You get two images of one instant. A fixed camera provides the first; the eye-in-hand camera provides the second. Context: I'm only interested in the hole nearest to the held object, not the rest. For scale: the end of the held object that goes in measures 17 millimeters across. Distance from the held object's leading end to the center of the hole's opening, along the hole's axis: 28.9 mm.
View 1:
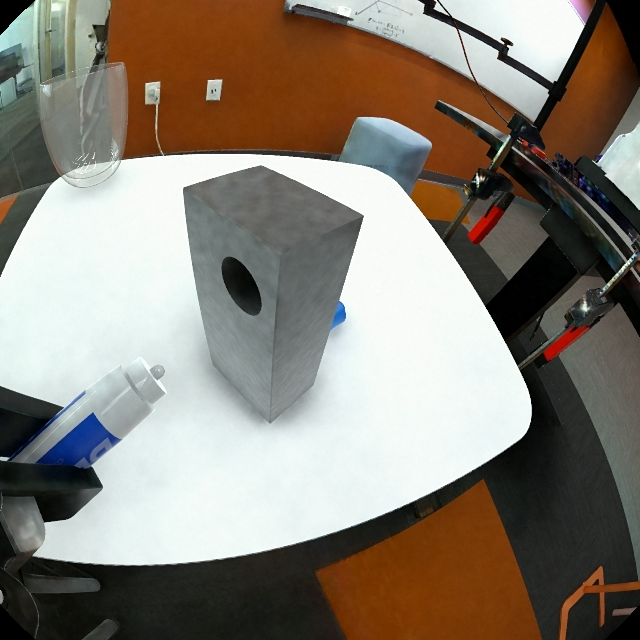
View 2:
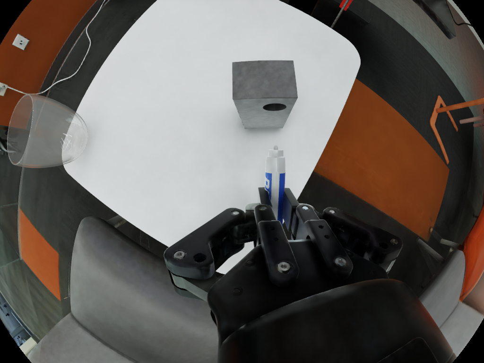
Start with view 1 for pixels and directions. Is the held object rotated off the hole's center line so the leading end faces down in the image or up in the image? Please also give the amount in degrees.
Up, 3°
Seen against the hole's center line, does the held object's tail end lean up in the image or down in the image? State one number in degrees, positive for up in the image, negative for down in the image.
-3
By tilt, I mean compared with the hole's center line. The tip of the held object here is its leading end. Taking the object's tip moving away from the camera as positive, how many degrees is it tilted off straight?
-8°
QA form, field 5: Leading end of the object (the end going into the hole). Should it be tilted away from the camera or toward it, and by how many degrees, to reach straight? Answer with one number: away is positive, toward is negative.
8°
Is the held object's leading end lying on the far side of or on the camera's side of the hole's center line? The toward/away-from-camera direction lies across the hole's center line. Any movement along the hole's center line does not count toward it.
Far side
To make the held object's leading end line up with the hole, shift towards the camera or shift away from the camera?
Towards
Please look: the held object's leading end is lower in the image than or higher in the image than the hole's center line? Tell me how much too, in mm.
Lower, 7.5 mm
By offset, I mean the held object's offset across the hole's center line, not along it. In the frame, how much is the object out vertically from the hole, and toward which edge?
7.5 mm, toward the bottom edge
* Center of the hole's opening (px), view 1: [240, 286]
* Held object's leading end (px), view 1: [163, 367]
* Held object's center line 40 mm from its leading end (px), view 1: [64, 448]
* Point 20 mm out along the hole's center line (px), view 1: [179, 322]
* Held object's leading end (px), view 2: [275, 145]
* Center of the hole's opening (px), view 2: [274, 107]
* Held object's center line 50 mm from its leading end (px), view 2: [274, 204]
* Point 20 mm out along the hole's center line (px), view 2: [276, 131]
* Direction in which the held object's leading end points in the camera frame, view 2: [0.00, -0.98, -0.20]
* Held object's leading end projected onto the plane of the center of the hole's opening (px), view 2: [274, 111]
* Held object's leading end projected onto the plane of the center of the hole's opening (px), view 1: [242, 315]
